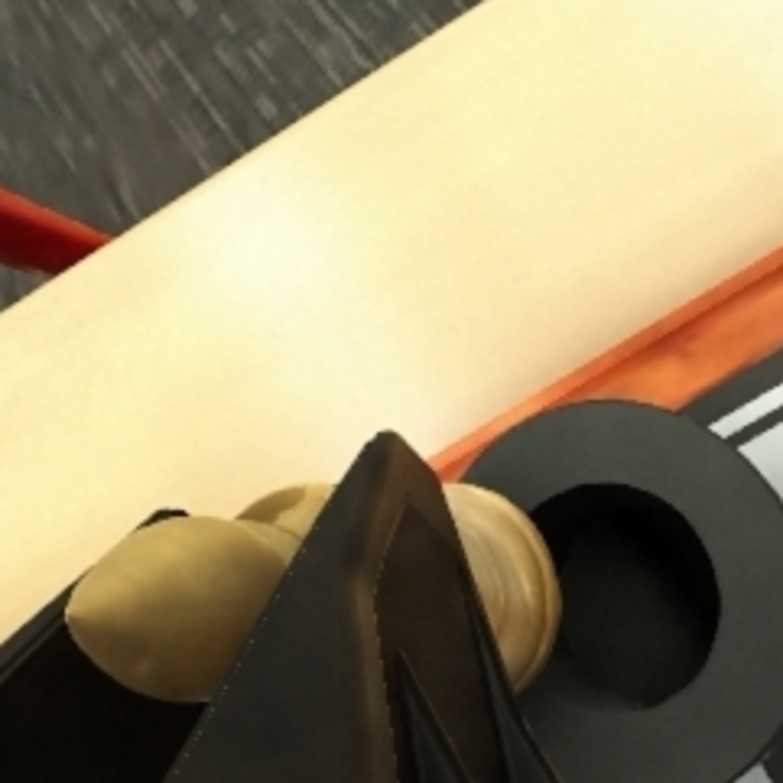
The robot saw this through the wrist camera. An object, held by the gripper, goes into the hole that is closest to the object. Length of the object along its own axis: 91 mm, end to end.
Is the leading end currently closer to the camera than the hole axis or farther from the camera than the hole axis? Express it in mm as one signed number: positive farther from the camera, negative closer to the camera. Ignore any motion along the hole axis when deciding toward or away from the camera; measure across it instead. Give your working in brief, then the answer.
Leading end at (455, 595), hole at (606, 594)
Gap along the axis ≈ 13.2 mm
Pushed straight in, it lands at (484, 599)
Its miss has a component of 120.9 px farther from the camera
Scale that way ≈ 6.71 px/mm
Offset = 120.9 / 6.71 = 18.0 mm
Answer: 18.0

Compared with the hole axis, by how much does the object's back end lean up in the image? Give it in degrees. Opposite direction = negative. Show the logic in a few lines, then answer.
Leading end at (455, 595)
50 mm back along its center line: (301, 610)
If it were straight, that would be at (294, 575)
The difference has a component of 33.5 px down in the image
At about 10.43 px/mm, that's 33.5 / 10.43 = 3.2 mm
Its back end leans asin(3.2 / 50) = 4° that way, so its leading end points up in the image
Answer: -4

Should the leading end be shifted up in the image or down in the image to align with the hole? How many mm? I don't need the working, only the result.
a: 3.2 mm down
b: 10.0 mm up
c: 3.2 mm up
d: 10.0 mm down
c

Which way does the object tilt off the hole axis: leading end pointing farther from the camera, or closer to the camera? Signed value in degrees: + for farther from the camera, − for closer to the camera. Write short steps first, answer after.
If it were straight, the object would be seen about 19° from end-on
It's seen about 18° from end-on
Its back end leans 19 - 18 = 1° closer to the camera, so its leading end points farther from the camera
Answer: 1
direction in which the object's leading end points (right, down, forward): [0.35, 0.29, 0.89]
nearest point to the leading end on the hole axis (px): (584, 590)
